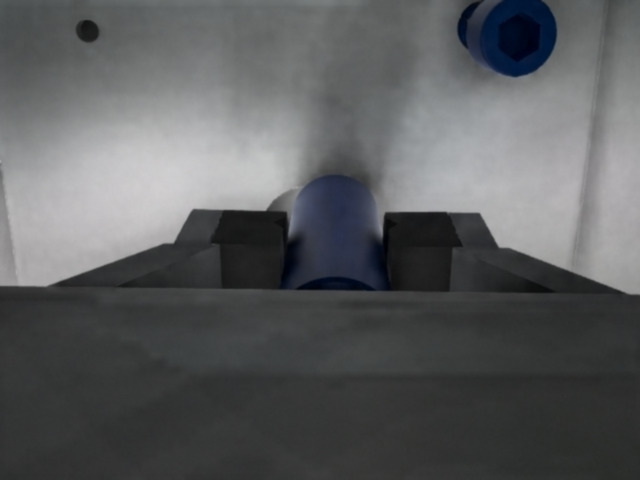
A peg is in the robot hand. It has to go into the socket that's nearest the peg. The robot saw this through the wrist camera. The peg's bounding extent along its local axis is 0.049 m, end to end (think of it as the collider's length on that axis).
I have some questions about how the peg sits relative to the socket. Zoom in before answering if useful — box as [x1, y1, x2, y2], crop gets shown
[210, 60, 470, 320]
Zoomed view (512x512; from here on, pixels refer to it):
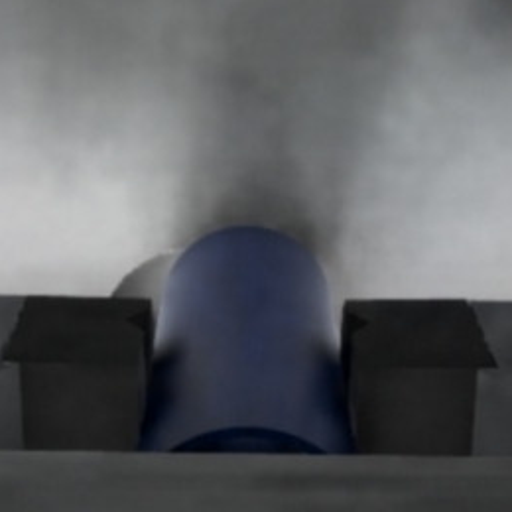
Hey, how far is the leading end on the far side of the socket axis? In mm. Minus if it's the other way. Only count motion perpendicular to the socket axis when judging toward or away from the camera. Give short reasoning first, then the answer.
Leading end at (246, 306), socket at (188, 335)
Gap along the axis ≈ 3.8 mm
Pushed straight in, it lands at (241, 294)
Its miss has a component of 20.7 px towards the camera
Scale that way ≈ 9.64 px/mm
Offset = 20.7 / 9.64 = 2.1 mm
Answer: -2.1
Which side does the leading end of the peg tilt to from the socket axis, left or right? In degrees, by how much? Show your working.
Leading end at (246, 306)
30 mm back along its center line: (246, 429)
If it were straight, that would be at (297, 426)
The difference has a component of 49.5 px left
At about 13.14 px/mm, that's 49.5 / 13.14 = 3.8 mm
Its rear end leans asin(3.8 / 30) = 7° that way, so its leading end points right
Answer: right, 7°
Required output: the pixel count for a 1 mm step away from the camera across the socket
9.6
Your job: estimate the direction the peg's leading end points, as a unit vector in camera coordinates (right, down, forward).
[0.02, -0.34, 0.94]
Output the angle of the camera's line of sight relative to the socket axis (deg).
20°
